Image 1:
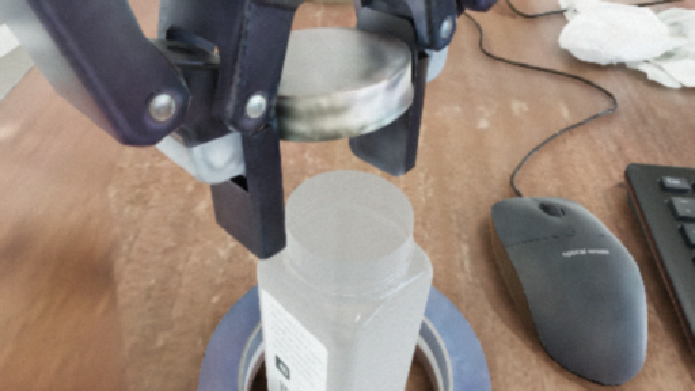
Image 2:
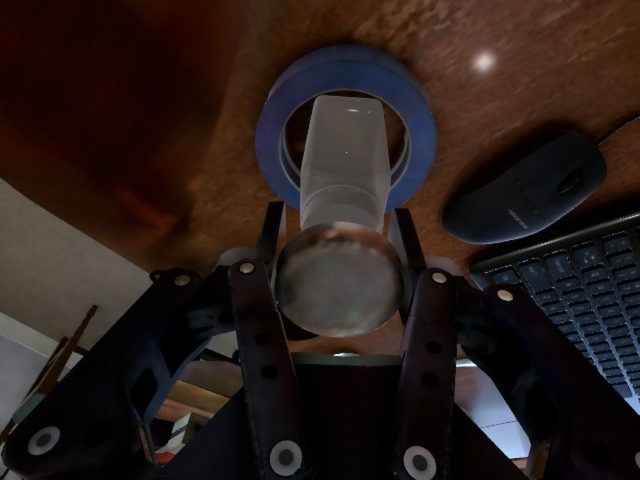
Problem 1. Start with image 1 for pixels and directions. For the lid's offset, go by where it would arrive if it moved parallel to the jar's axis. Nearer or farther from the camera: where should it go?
nearer

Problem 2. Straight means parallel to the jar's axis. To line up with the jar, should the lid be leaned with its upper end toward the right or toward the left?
Its upper end should be leaned toward the right.

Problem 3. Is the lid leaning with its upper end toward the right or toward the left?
Its upper end is leaning toward the left.

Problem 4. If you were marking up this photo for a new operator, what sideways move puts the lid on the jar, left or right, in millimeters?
Right, 8.8 mm

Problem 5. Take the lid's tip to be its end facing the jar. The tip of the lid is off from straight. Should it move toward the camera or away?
away
